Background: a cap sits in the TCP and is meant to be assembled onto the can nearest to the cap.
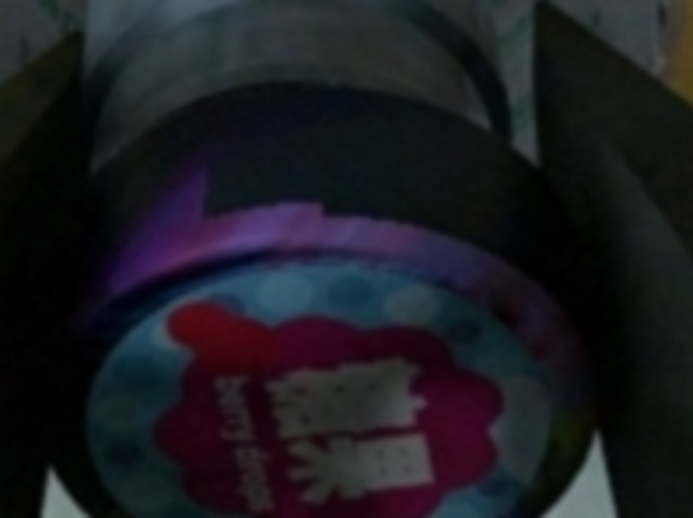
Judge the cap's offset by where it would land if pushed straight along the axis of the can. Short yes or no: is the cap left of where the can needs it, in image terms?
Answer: No
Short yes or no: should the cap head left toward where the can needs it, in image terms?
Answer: Yes
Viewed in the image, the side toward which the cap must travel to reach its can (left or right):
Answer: Left
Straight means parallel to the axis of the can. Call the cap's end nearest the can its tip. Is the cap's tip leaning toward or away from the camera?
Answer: It's leaning toward the camera.
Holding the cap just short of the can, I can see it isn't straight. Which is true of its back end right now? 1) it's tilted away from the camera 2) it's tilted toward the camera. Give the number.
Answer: 1
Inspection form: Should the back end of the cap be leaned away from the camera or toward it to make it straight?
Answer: The back end should be leaned 2° toward the camera.
